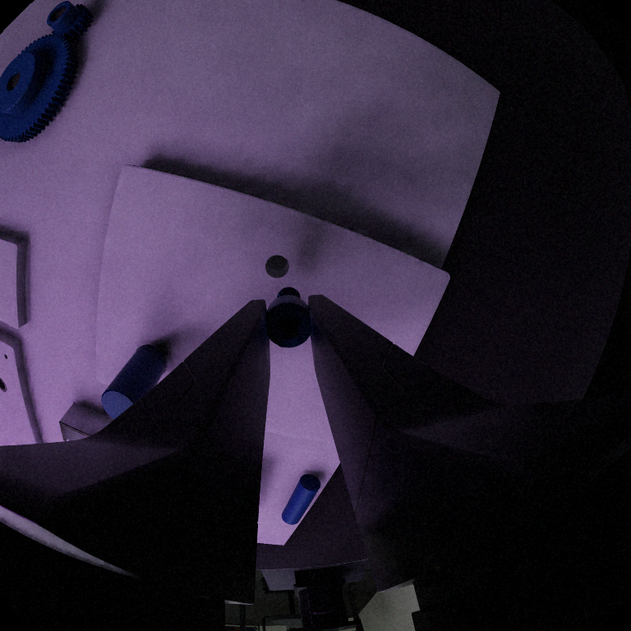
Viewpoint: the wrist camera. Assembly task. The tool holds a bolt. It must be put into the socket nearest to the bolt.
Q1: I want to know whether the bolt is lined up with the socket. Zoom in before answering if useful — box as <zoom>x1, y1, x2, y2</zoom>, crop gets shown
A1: <zoom>230, 240, 350, 360</zoom>
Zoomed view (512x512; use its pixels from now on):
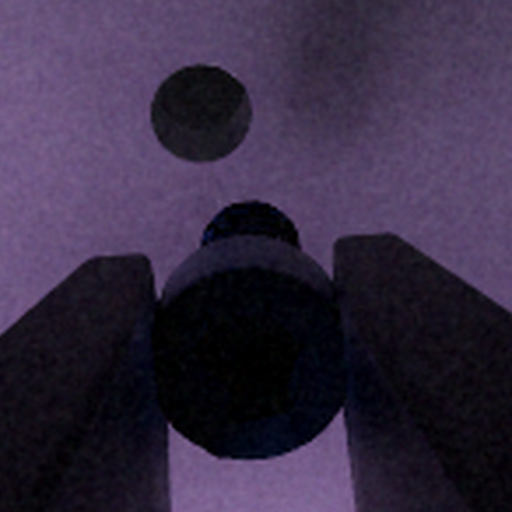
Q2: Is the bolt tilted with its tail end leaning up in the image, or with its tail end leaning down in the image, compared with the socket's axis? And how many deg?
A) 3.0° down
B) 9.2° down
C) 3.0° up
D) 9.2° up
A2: C
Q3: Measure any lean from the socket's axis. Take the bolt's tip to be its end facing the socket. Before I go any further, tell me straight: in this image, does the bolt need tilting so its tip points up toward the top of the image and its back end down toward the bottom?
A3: Yes
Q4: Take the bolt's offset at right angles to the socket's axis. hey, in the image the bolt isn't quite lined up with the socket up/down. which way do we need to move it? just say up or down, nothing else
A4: up
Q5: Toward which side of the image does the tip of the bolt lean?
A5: Right
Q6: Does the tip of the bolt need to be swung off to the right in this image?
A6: No.
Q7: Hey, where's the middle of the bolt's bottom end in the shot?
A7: (250, 247)
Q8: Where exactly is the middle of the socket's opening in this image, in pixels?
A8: (201, 113)
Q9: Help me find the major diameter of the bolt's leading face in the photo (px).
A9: 100
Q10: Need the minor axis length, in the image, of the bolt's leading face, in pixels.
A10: 95
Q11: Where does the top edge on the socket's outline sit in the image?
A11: (200, 64)
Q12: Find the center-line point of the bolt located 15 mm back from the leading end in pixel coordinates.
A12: (247, 300)
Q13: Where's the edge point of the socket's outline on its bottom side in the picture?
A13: (203, 162)
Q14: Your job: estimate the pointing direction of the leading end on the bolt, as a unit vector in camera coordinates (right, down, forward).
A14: [-0.07, -0.31, 0.95]
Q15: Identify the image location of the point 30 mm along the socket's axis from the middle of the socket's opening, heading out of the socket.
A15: (205, 201)
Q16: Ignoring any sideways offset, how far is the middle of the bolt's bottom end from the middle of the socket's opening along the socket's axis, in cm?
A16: Hard to tell when looking along the axis: roughly 1.1 to 2.4 cm. A look from the side would settle it.
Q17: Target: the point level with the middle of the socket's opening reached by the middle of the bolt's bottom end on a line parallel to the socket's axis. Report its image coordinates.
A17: (244, 205)
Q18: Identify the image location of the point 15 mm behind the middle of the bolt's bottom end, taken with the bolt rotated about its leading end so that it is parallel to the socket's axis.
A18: (260, 310)
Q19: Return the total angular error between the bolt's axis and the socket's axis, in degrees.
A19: 4.6
